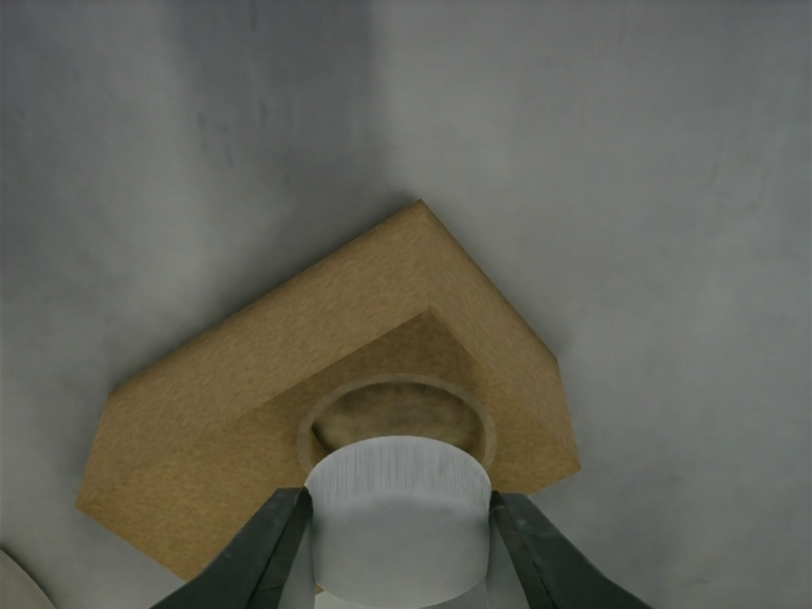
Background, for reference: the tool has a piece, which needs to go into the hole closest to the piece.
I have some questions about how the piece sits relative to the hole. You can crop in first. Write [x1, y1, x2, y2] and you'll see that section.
[200, 249, 560, 609]
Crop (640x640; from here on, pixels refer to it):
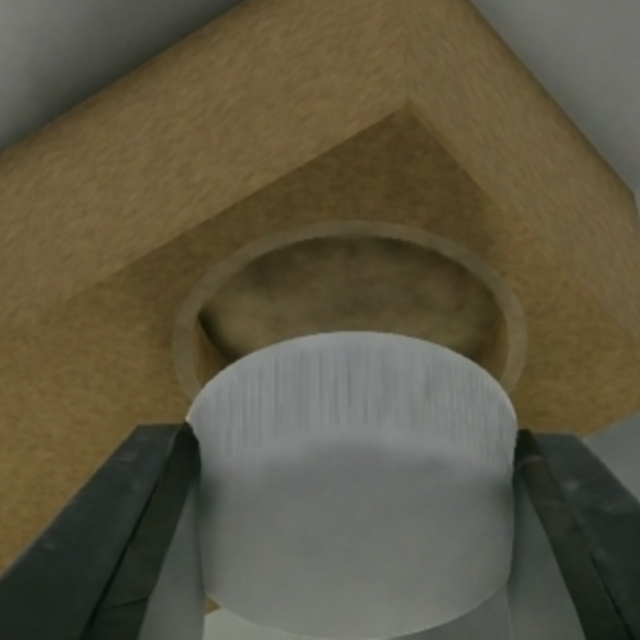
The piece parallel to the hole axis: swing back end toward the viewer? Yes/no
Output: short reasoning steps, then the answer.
If it were straight, the piece would be seen about 50° from end-on
It's seen about 54° from end-on
Its back end leans 54 - 50 = 4° away from the viewer, so its leading end points toward the viewer
Answer: yes
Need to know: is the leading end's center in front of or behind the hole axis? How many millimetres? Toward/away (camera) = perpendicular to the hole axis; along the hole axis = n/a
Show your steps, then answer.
Leading end at (350, 437), hole at (350, 351)
Gap along the axis ≈ 12.1 mm
Pushed straight in, it lands at (347, 332)
Its miss has a component of 18.4 px toward the viewer
Scale that way ≈ 7.67 px/mm
Offset = 18.4 / 7.67 = 2.4 mm
Answer: in front, 2.4 mm
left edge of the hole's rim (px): (190, 355)
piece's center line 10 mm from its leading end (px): (353, 540)
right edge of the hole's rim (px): (509, 346)
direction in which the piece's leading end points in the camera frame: [-0.03, -0.68, 0.74]
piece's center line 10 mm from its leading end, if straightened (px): (353, 535)
